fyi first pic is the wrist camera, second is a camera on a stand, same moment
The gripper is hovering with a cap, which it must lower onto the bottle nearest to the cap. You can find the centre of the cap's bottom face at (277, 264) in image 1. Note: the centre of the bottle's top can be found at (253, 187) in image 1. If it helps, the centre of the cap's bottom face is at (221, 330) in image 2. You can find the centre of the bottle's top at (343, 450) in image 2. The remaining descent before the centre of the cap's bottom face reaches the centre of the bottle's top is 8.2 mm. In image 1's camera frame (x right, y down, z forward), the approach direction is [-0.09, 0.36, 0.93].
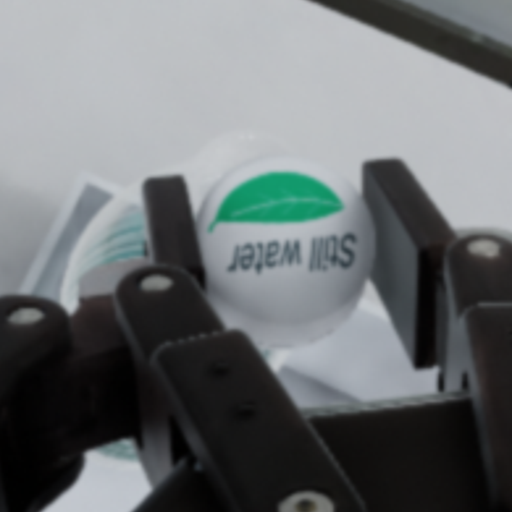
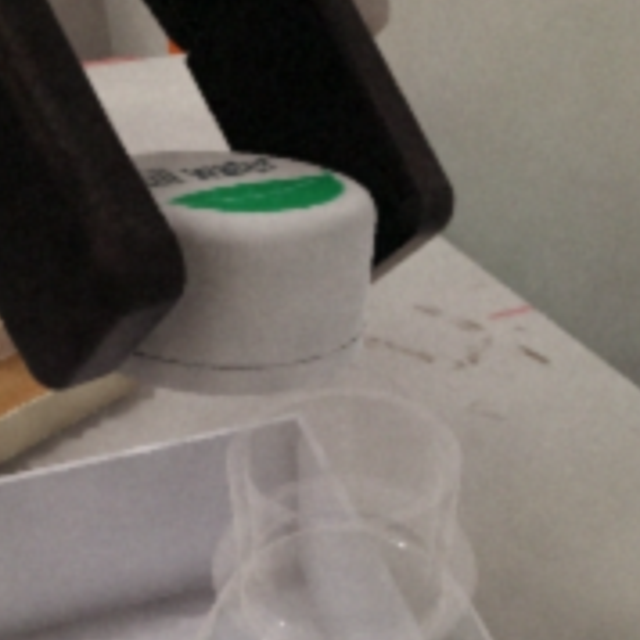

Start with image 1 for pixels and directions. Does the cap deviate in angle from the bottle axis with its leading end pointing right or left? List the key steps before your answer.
Leading end at (277, 264)
10 mm back along its center line: (283, 246)
If it were straight, that would be at (292, 246)
The difference has a component of 9.1 px left
At about 5.49 px/mm, that's 9.1 / 5.49 = 1.7 mm
Its top leans asin(1.7 / 10) = 10° that way, so its leading end points right
Answer: Right

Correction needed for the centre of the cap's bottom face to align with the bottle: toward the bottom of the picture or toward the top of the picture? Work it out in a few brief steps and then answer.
Leading end at (277, 264), bottle at (253, 187)
Gap along the axis ≈ 8.2 mm
Pushed straight on, it lands at (266, 278)
Its miss has a component of 90.5 px toward the bottom of the picture
Scale that way ≈ 4.91 px/mm
Offset = 90.5 / 4.91 = 18.4 mm
Answer: Up

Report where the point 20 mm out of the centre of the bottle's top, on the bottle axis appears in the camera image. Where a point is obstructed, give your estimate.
(279, 146)

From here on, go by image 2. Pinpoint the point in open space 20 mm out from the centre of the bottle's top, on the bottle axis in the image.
(343, 277)

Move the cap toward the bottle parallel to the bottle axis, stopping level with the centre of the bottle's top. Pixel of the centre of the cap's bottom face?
(227, 390)
